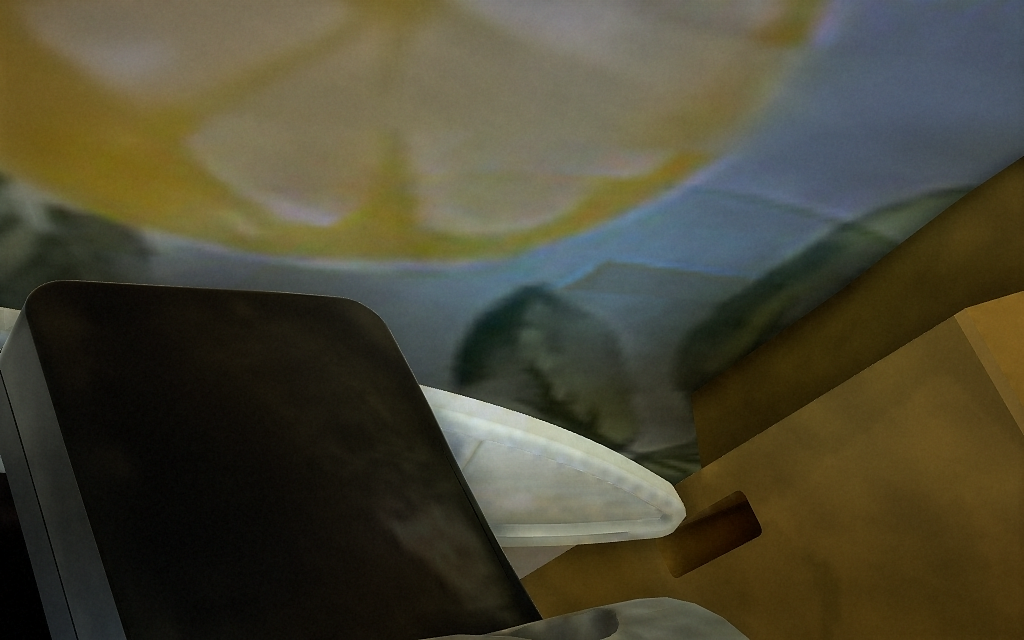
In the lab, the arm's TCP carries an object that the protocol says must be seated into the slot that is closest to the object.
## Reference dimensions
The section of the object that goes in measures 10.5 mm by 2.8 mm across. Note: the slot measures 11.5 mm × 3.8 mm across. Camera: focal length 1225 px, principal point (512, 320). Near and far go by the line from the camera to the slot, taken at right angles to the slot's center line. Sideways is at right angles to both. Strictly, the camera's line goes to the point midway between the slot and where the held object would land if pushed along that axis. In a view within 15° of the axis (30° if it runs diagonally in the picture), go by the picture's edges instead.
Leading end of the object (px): (674, 512)
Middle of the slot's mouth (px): (706, 536)
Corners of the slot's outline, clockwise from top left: (653, 538), (741, 487), (764, 533), (673, 580)
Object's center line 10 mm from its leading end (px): (574, 494)
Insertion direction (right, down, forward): [0.76, -0.17, 0.62]
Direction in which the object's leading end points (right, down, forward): [0.81, 0.21, 0.55]
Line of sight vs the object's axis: 48 deg
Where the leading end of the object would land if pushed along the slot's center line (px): (699, 502)
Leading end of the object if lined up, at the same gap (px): (682, 546)
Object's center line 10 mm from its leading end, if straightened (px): (581, 548)

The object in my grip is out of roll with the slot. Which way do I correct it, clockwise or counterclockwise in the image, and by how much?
Clockwise, by 23°.
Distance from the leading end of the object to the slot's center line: 2.7 mm
